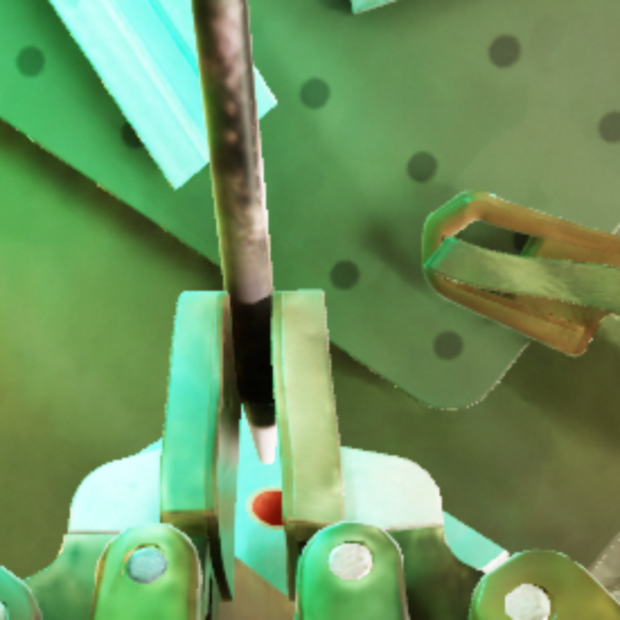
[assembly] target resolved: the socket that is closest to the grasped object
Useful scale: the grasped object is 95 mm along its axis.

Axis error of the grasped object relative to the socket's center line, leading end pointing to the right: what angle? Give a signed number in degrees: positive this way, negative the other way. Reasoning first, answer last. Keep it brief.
Leading end at (266, 460)
50 mm back along its center line: (235, 164)
If it were straight, that would be at (231, 166)
The difference has a component of 4.5 px to the right
At about 7.89 px/mm, that's 4.5 / 7.89 = 0.6 mm
Its back end leans asin(0.6 / 50) = 1° that way, so its leading end points to the left
So: -1
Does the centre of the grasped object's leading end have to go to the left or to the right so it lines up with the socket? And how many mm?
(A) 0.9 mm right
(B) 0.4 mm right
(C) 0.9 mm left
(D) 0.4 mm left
A
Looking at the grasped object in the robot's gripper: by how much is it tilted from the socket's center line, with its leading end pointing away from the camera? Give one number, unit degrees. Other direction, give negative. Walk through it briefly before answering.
If it were straight, the grasped object would be seen about 48° from end-on
It's seen about 49° from end-on
Its back end leans 49 - 48 = 1° further from the camera, so its leading end points nearer to the camera
So: -1
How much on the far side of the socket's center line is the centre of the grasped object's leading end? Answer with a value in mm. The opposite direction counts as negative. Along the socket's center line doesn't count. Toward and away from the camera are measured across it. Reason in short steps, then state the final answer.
Leading end at (266, 460), socket at (277, 507)
Gap along the axis ≈ 6.8 mm
Pushed straight in, it lands at (269, 491)
Its miss has a component of 16.7 px further from the camera
Scale that way ≈ 4.4 px/mm
Offset = 16.7 / 4.4 = 3.8 mm
So: 3.8
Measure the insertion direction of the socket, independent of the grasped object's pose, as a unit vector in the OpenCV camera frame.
[0.14, 0.76, 0.63]
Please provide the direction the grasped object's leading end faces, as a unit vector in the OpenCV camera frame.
[0.13, 0.77, 0.62]
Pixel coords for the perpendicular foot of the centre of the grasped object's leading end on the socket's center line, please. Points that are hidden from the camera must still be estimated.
(273, 475)
